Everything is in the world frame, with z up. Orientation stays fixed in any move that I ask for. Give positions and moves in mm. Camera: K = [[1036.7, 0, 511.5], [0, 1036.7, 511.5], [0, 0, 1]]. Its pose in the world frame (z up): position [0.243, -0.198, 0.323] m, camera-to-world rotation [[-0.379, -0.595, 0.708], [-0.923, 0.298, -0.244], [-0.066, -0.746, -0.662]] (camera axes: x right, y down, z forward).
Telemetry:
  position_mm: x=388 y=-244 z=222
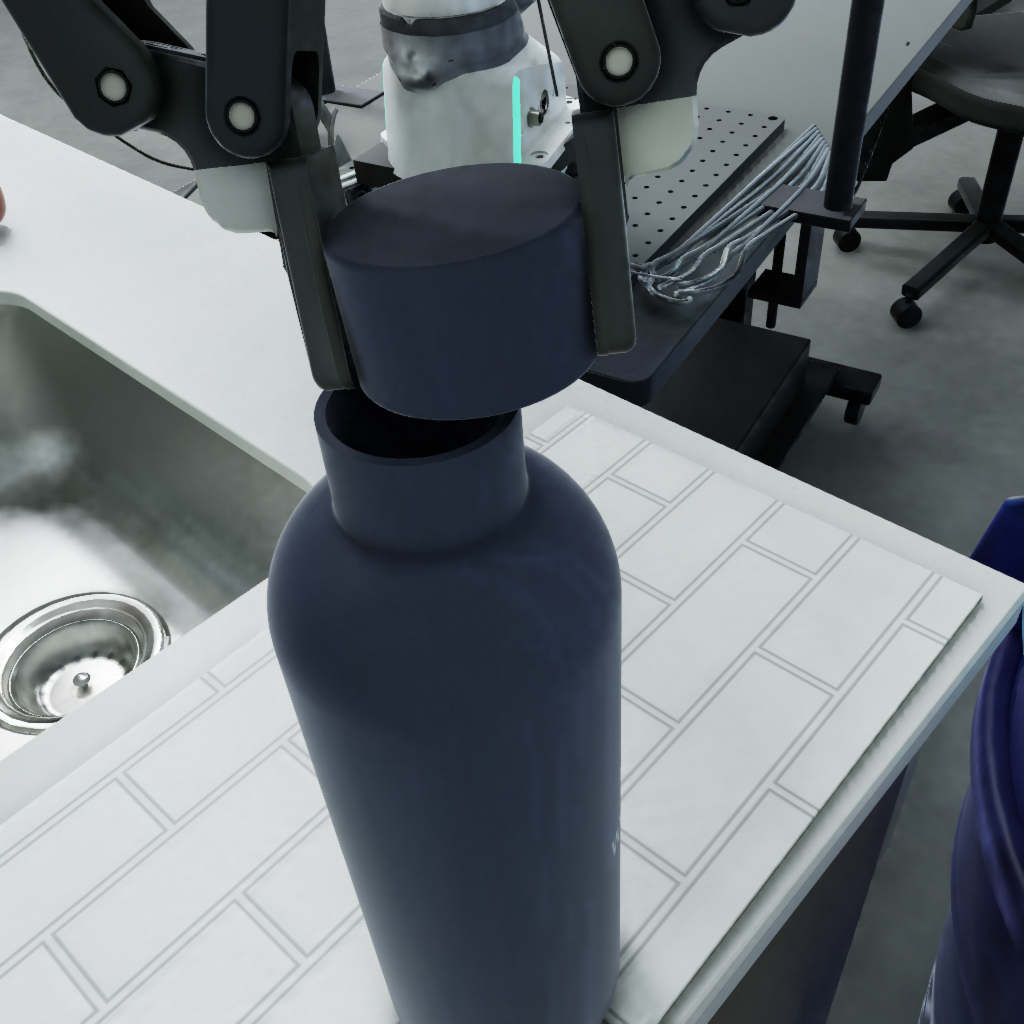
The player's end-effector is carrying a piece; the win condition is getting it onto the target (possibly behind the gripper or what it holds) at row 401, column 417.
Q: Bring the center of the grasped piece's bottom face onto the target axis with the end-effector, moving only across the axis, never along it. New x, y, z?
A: x=390 y=-232 z=222
